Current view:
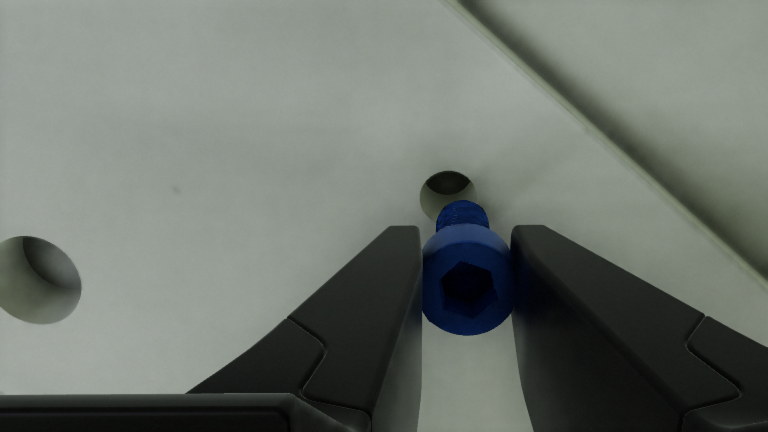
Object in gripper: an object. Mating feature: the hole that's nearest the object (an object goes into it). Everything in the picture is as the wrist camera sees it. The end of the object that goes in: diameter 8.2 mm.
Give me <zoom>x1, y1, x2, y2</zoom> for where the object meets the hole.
<zoom>370, 150, 560, 340</zoom>
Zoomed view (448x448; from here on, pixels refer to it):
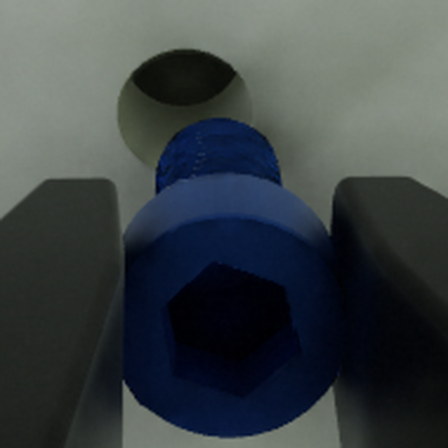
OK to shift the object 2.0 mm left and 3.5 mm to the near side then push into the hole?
Not yet. Swing the object's back end 4.6° to the far side, pivoting on its leading end. Then make that move, and guide it straight in.
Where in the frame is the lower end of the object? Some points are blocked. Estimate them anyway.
(217, 174)
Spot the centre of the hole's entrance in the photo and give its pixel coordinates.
(184, 113)
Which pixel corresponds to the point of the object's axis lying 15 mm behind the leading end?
(223, 248)
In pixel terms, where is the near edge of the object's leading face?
(214, 114)
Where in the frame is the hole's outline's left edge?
(118, 117)
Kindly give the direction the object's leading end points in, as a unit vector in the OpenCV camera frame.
[0.07, -0.29, 0.96]
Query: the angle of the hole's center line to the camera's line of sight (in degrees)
20.0°
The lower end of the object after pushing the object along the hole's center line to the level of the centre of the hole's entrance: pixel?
(216, 158)
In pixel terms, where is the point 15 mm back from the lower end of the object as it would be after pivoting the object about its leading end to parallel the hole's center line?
(224, 266)
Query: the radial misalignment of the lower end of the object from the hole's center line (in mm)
4.0 mm
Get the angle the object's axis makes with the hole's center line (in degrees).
4.6°
